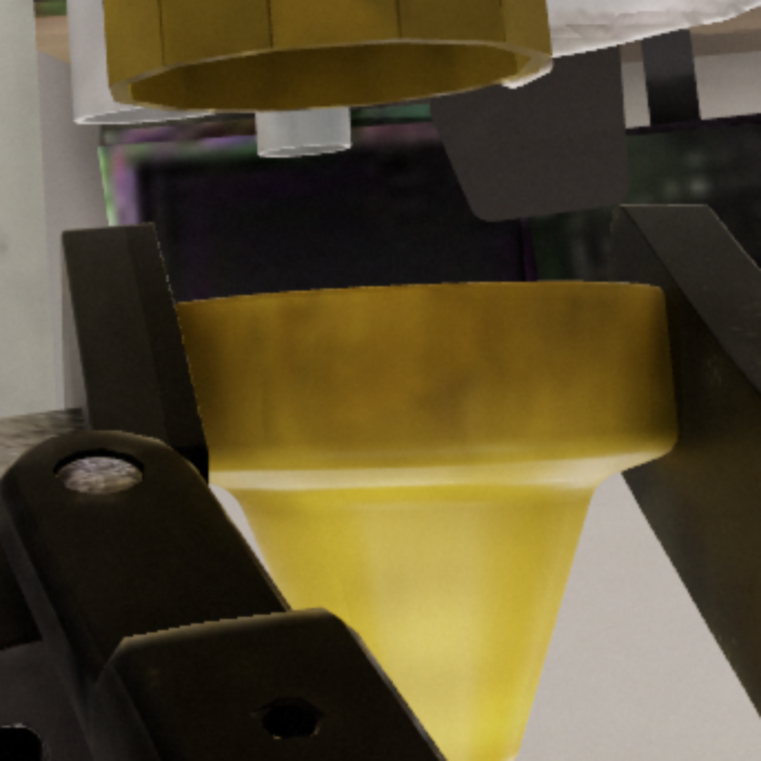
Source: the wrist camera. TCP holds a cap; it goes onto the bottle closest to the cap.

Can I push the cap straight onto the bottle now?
Not yet. Move the cap 3.9 mm to the left and 7.8 mm toward the viewer. Then slide it straight on.
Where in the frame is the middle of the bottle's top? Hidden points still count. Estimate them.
(325, 80)
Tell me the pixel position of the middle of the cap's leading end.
(398, 301)
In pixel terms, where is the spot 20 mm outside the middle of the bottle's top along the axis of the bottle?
(349, 355)
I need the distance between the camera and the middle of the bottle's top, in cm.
15.7 cm
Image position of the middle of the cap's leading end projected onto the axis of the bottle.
(344, 299)
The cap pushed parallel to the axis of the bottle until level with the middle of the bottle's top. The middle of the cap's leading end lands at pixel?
(379, 91)
